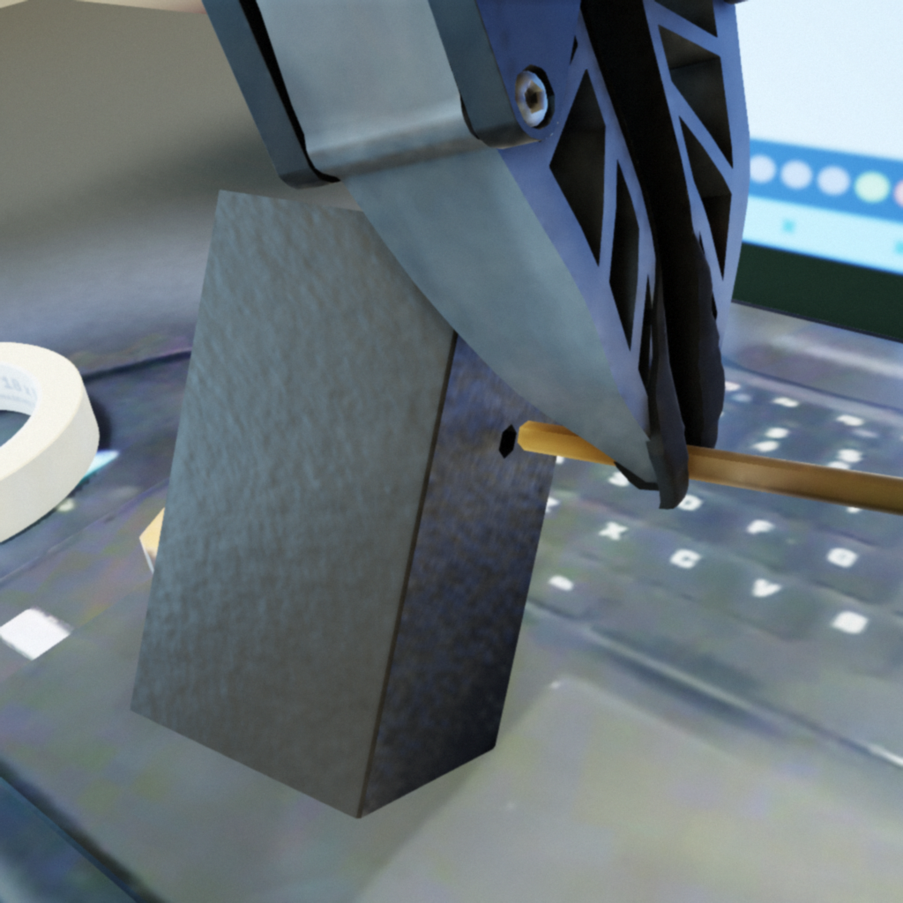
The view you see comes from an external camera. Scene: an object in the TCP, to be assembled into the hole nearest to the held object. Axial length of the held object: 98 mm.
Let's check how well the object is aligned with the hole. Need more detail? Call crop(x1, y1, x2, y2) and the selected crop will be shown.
crop(460, 380, 640, 560)
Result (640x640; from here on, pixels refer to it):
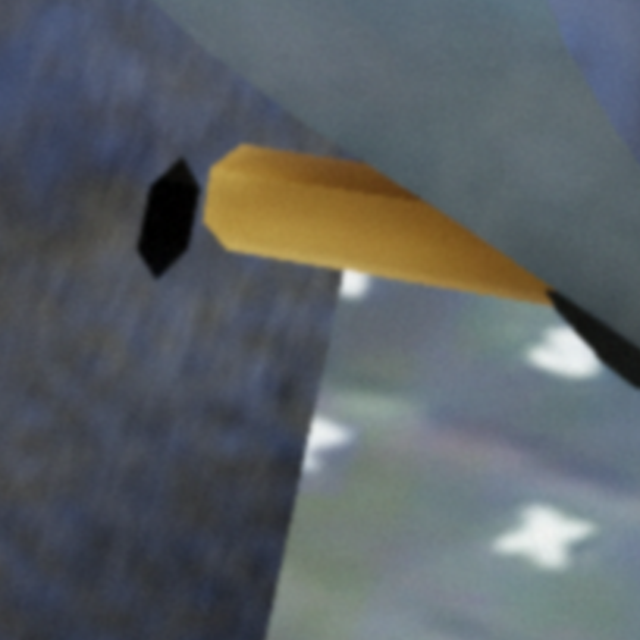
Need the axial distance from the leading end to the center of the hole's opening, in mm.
3.5
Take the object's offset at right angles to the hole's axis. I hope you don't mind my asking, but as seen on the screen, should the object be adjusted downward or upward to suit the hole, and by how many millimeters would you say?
Downward, 1.7 mm
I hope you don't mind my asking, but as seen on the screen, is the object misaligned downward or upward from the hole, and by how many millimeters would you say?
Upward, 1.7 mm
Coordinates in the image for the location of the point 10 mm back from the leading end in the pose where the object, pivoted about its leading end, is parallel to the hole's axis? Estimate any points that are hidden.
[435, 247]
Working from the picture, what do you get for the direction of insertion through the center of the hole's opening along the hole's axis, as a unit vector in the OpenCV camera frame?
[-0.85, -0.23, 0.48]
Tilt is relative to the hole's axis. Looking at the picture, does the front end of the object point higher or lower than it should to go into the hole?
lower
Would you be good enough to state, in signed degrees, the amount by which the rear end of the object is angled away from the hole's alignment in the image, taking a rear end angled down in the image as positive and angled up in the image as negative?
-4°
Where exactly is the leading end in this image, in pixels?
[234, 197]
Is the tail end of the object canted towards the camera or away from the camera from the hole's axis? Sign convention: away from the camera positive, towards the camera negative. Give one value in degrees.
-11
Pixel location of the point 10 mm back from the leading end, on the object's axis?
[418, 227]
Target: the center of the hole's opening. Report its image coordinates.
[169, 218]
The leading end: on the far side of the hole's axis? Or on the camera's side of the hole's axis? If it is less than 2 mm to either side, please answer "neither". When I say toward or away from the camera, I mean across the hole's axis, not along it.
neither
